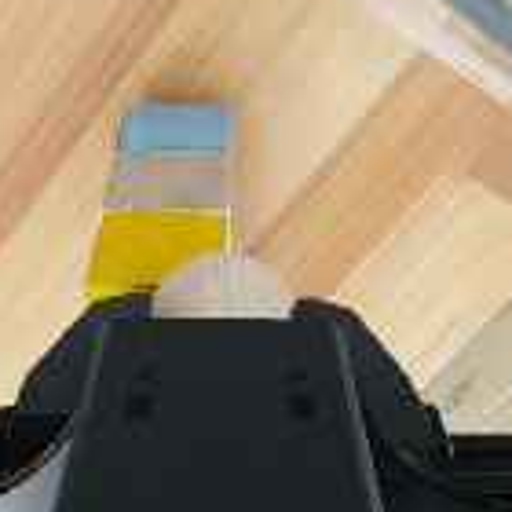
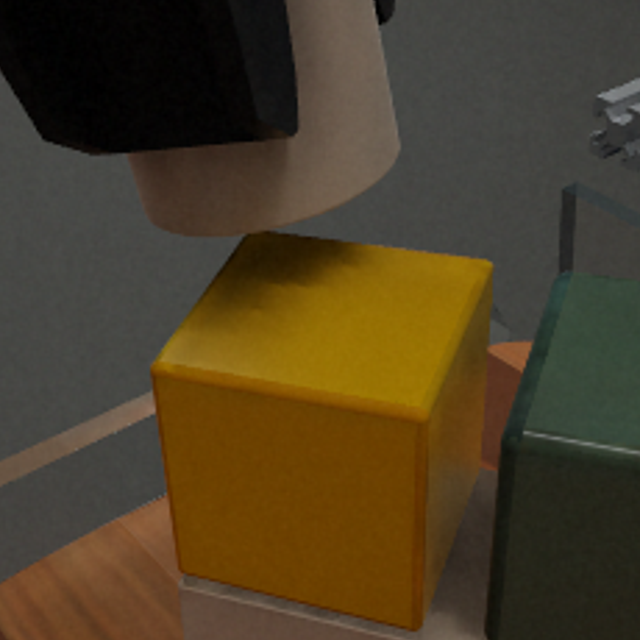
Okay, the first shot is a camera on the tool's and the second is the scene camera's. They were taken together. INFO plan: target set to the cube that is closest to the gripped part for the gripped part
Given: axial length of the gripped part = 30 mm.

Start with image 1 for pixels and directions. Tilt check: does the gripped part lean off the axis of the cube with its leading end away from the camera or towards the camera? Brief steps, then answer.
Leading end at (222, 318)
10 mm back along its center line: (222, 342)
If it were straight, that would be at (221, 351)
The difference has a component of 8.2 px towards the camera
At about 4.29 px/mm, that's 8.2 / 4.29 = 1.9 mm
Its back end leans asin(1.9 / 10) = 11° that way, so its leading end points away from the camera
So: Away

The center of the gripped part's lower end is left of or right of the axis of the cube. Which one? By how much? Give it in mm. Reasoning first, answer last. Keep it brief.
Leading end at (222, 318), cube at (154, 341)
Gap along the axis ≈ 6.4 mm
Pushed straight on, it lands at (223, 299)
Its miss has a component of 65.5 px right
Scale that way ≈ 4.89 px/mm
Offset = 65.5 / 4.89 = 13.4 mm
So: 13.4 mm right

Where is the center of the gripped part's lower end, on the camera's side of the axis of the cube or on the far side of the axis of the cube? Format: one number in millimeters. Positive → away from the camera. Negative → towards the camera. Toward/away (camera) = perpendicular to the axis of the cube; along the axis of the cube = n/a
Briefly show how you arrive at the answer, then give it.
Image 1: leading end at (222, 318), cube at (154, 341)
Image 2: leading end at (269, 177), cube at (326, 307)
Let g be the gap along the axis, d the offset away from image 1's camera, and s the offset to the right in image 1
s ≈ 13.4 mm
In image 1 it looks -5.9 mm out along the axis: 0.62 g + 0.78 d - 0.04 s = -5.9
In image 2 it looks 14.6 mm out along the axis: 0.84 g - 0.21 d + 0.5 s = 14.6
Solving: g = 6.4 mm, d = -12.0 mm
So: -12.0

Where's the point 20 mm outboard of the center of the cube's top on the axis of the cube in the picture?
(144, 408)

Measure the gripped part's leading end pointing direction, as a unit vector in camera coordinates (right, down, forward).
[-0.05, -0.25, 0.97]

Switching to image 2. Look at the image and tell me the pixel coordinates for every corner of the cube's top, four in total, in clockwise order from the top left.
(247, 225), (497, 255), (428, 413), (144, 363)

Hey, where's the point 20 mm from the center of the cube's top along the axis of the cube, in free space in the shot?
(321, 124)

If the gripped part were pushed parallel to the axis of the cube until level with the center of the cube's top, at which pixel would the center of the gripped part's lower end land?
(272, 228)

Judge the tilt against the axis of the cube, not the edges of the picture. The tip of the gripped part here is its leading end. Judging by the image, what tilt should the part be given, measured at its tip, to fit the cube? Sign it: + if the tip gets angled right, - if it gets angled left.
-10°

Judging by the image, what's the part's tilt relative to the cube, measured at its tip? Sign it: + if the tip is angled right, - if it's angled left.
10°

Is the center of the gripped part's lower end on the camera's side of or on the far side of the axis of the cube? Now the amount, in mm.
17.1 mm to the far side
